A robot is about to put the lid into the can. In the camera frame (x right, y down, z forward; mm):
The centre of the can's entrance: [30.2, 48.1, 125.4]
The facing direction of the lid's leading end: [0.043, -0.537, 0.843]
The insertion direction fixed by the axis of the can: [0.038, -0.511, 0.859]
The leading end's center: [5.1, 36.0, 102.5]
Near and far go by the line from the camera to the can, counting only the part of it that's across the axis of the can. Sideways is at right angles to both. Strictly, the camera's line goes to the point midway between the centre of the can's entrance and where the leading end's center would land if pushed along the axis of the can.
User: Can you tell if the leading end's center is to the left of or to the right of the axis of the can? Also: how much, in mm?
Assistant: 20.8 mm left

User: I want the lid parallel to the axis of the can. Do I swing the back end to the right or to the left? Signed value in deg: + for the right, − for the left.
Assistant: 1

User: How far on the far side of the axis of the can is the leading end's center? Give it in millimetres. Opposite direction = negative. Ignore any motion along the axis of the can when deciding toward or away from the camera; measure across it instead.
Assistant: -25.6

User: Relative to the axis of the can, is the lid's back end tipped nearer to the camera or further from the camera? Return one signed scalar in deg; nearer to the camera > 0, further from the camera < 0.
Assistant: -2
